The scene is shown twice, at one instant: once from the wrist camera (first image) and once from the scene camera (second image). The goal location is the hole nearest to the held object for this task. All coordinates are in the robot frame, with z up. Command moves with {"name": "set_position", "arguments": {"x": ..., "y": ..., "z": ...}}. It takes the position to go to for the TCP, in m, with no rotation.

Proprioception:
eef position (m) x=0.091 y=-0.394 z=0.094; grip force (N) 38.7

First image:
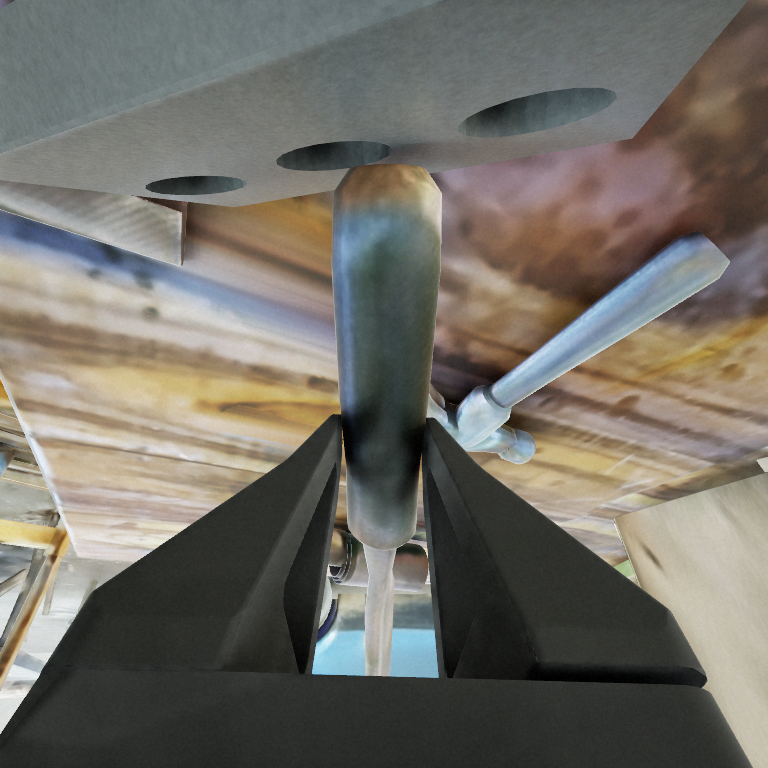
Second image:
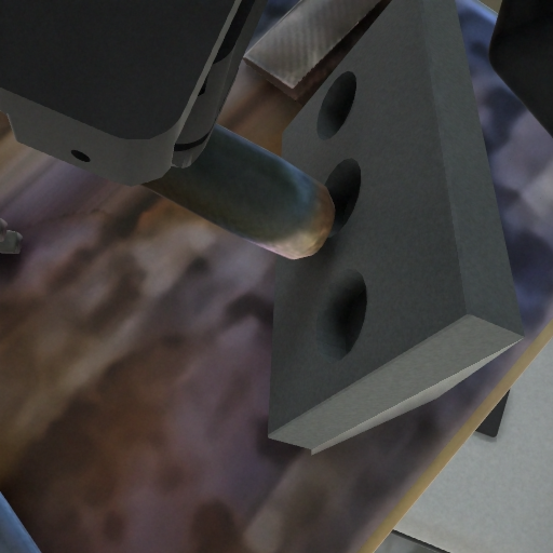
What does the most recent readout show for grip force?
38.7 N
